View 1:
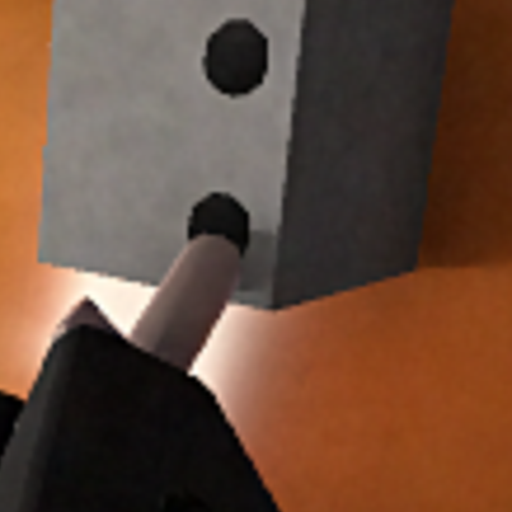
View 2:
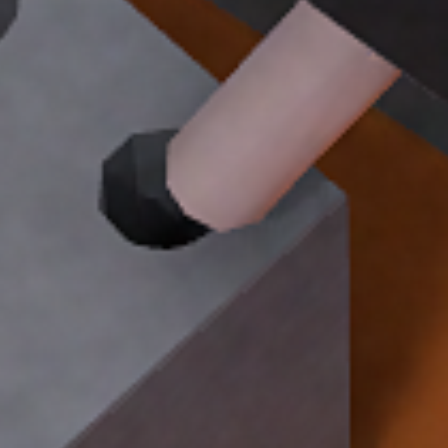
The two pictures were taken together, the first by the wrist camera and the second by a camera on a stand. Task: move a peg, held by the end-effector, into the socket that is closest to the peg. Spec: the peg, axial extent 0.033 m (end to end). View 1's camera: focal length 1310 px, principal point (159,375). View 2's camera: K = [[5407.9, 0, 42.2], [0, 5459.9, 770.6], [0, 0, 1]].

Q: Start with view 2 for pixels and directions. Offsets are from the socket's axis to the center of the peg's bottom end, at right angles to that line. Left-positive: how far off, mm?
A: -3.1 mm
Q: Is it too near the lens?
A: Yes
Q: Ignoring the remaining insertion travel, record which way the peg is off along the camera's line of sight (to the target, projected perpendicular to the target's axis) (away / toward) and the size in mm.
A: Toward, 1.2 mm
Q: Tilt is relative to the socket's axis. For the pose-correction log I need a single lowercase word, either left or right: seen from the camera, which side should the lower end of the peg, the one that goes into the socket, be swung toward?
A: right
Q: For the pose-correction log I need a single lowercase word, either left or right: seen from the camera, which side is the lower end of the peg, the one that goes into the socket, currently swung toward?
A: left
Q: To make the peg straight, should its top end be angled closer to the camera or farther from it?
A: It should be angled farther from the camera.
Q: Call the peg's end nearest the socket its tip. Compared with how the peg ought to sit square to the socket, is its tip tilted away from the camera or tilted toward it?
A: Away from the camera
